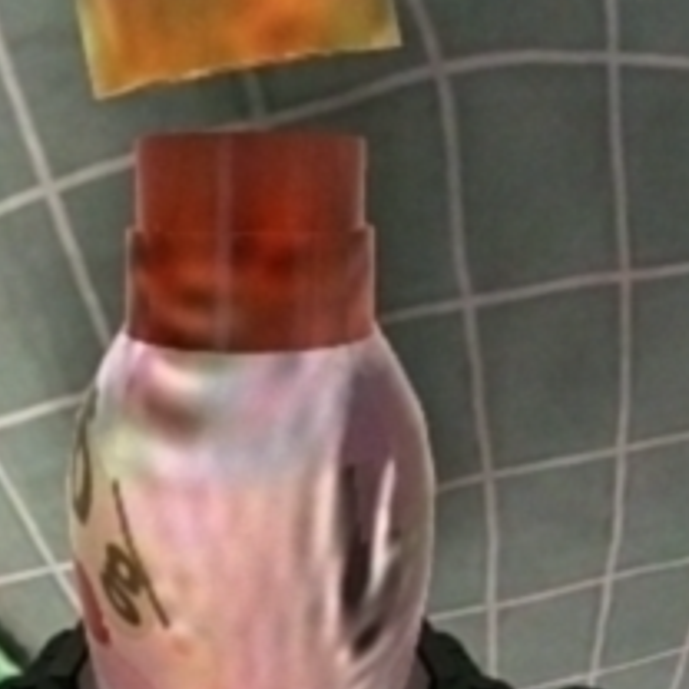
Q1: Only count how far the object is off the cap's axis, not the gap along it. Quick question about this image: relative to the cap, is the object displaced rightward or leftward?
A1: It's displaced leftward.
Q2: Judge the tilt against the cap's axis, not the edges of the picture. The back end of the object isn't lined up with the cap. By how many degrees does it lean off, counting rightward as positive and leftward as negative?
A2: -10°
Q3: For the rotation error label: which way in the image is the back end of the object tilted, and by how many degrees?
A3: Left, 10°
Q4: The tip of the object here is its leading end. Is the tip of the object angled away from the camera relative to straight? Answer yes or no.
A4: yes
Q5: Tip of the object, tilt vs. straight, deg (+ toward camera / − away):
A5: -8°
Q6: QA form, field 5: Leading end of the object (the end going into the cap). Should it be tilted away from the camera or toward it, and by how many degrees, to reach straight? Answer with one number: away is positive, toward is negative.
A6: -8°
